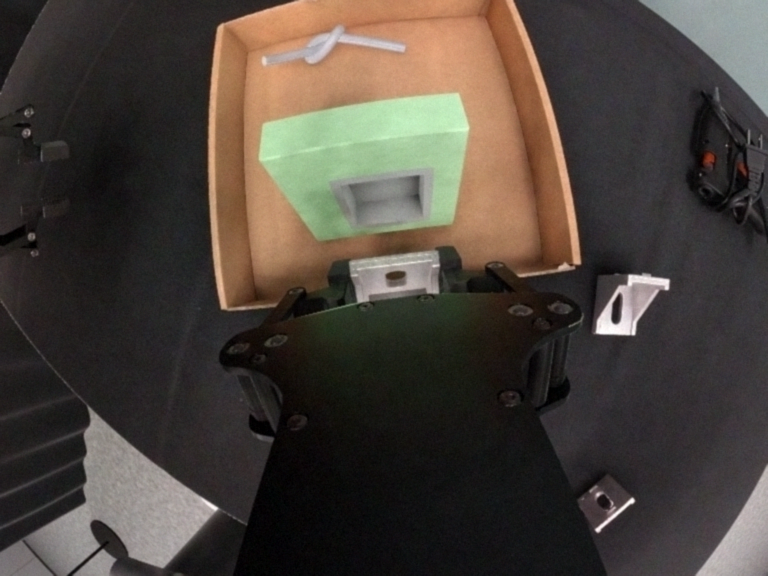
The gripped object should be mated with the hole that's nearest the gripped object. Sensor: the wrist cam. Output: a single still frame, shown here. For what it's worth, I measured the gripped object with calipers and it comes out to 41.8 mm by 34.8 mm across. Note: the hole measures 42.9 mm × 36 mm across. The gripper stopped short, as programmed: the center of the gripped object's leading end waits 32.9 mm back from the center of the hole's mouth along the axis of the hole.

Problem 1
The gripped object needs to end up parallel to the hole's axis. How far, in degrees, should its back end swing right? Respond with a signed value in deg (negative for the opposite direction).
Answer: -1
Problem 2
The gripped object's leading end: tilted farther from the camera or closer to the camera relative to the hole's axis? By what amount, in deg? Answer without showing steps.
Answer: Farther, 2 degrees
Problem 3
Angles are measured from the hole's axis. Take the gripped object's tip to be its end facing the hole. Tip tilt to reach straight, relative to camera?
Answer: 2° toward the camera.
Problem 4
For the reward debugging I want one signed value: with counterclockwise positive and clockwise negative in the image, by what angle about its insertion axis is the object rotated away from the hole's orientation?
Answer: -2°
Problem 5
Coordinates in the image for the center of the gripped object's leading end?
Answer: (394, 268)
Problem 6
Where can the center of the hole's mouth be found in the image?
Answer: (386, 203)
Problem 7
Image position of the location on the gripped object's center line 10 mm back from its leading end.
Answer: (397, 290)
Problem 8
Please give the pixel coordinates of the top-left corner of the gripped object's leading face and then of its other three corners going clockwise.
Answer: (383, 255), (402, 252), (404, 279), (388, 281)
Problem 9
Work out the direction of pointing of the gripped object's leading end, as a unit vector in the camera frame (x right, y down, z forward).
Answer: [-0.11, -0.95, 0.30]
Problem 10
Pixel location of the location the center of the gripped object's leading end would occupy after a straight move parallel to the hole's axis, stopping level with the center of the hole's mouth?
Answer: (387, 203)
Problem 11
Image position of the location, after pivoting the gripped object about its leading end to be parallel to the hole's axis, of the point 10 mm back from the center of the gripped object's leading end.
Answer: (397, 290)
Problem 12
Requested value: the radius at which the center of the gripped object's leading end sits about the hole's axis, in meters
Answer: 0.0007 m
